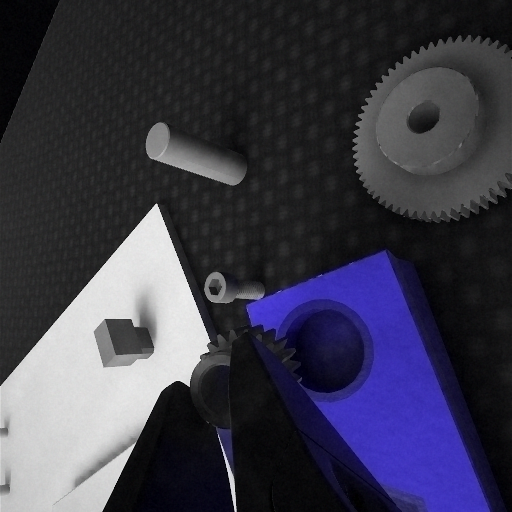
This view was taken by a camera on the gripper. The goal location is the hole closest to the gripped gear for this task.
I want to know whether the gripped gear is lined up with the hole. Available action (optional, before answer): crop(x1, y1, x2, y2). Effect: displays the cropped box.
crop(150, 270, 370, 490)
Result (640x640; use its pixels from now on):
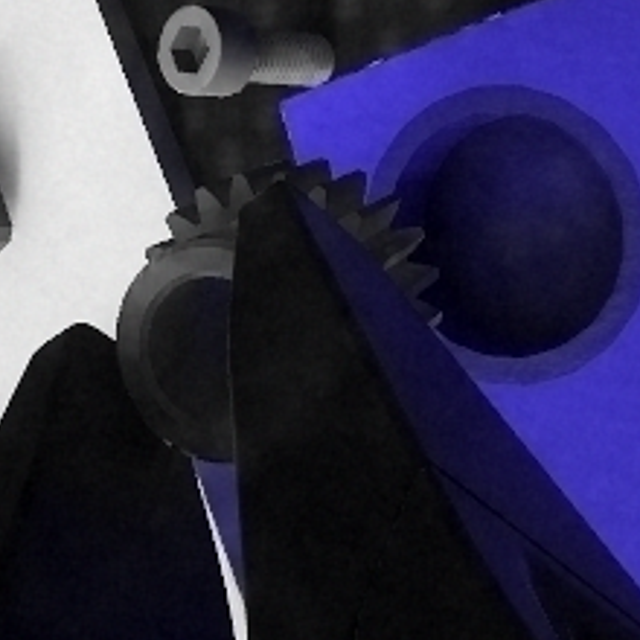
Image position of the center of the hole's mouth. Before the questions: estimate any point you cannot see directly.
[501, 232]
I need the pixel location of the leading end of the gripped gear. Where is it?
[311, 291]
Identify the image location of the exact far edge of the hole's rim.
[390, 257]
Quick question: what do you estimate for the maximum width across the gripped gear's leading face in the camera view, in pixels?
274
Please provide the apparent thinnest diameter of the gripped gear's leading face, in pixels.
245
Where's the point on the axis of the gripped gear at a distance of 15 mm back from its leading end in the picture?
[242, 333]
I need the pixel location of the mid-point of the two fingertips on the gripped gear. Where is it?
[208, 300]
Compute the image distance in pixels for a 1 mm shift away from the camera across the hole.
9.3
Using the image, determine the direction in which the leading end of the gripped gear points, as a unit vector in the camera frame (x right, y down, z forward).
[0.34, 0.03, 0.94]
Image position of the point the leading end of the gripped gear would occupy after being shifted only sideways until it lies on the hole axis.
[395, 253]
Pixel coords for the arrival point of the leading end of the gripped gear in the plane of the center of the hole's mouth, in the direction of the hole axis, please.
[432, 262]
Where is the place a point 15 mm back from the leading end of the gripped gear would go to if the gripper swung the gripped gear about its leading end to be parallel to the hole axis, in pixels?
[229, 310]
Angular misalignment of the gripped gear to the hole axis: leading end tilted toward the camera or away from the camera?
away
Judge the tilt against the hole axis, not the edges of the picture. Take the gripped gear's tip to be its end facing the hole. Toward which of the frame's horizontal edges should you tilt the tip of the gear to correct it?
Toward the bottom edge
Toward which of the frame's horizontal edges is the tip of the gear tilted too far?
Toward the top edge
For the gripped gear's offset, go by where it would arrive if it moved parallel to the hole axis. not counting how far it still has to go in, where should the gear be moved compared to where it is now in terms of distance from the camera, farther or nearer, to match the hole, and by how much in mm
nearer, 8.1 mm
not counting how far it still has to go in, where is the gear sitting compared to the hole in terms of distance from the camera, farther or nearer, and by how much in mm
farther, 8.1 mm
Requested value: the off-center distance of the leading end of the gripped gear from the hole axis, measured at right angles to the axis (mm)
8.3
